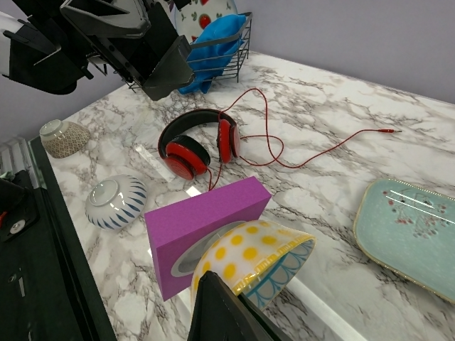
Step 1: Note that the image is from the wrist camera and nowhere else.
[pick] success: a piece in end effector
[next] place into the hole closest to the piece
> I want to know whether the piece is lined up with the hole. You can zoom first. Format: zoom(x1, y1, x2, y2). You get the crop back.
zoom(120, 150, 310, 340)
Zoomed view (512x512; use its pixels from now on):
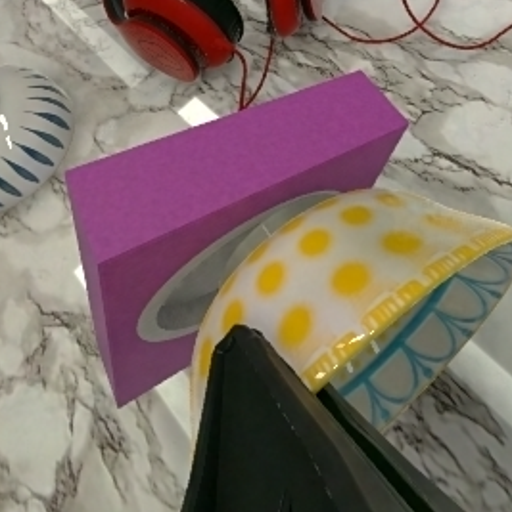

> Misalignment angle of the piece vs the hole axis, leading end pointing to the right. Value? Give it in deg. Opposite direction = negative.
-3

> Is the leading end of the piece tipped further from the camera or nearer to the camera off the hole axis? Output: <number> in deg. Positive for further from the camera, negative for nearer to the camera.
9

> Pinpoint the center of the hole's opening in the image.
(251, 267)

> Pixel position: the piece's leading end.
(284, 248)

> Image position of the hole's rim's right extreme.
(333, 211)

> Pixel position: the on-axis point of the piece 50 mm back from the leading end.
(376, 378)

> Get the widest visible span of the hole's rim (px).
210 px

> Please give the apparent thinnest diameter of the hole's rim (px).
59 px

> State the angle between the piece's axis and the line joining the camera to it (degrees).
66°

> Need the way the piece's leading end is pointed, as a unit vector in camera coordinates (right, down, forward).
[-0.56, -0.52, 0.64]

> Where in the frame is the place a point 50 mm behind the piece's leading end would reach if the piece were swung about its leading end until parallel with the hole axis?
(369, 388)

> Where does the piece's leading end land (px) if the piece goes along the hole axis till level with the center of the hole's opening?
(276, 235)

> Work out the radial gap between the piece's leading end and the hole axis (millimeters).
20.7 mm
